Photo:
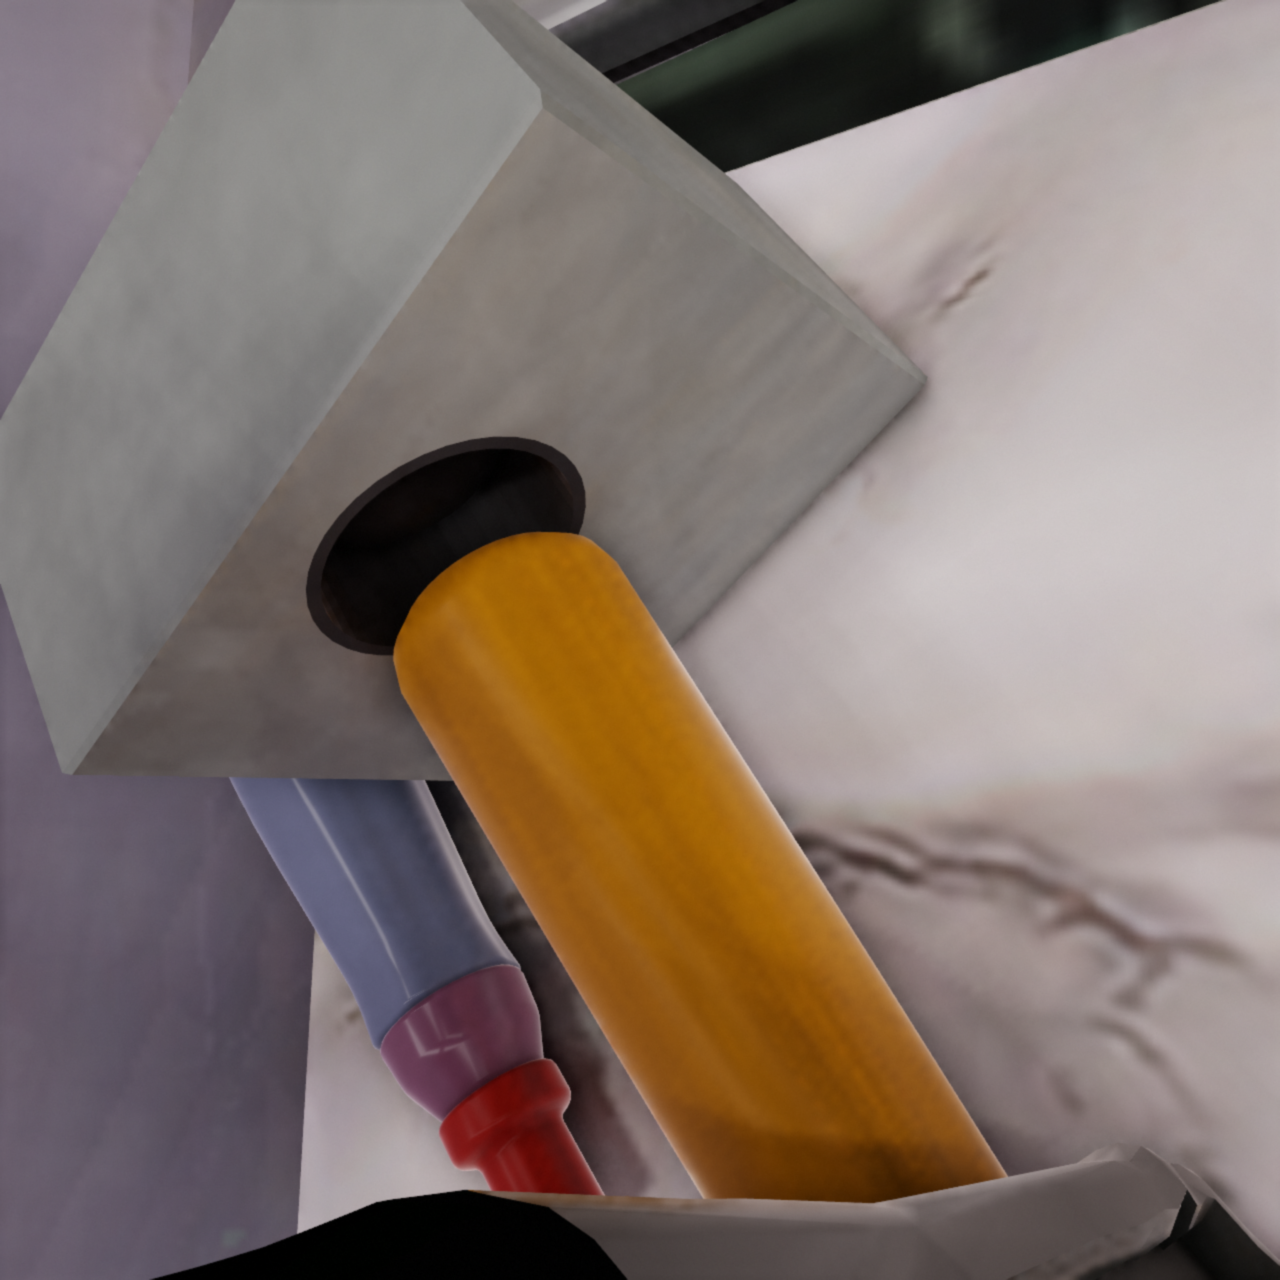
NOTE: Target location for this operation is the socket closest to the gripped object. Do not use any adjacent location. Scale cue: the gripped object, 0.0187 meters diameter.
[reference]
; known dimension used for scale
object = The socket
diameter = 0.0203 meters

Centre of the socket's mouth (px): [453, 554]
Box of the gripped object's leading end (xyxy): [388, 518, 586, 666]
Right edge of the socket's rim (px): [569, 485]
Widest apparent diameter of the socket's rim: 273 px
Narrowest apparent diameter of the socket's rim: 165 px
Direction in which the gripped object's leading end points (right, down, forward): [-0.51, -0.75, 0.41]
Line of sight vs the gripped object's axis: 59.7 degrees
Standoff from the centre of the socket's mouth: 2.6 mm
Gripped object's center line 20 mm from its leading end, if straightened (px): [617, 804]
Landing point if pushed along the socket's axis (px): [476, 571]
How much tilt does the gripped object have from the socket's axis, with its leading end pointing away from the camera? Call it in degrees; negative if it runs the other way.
-3.7
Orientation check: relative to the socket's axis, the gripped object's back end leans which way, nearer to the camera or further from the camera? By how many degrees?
3.7 degrees further
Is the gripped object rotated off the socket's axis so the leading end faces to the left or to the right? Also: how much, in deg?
0.4 degrees left
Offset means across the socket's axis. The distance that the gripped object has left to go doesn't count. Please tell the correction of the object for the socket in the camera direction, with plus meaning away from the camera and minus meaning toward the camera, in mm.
-3.4 mm
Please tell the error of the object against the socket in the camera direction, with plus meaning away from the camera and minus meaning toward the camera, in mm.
+3.4 mm
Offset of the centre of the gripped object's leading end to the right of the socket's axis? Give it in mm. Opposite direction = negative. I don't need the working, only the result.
0.8
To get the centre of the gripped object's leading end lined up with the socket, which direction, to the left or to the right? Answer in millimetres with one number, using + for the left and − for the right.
0.8
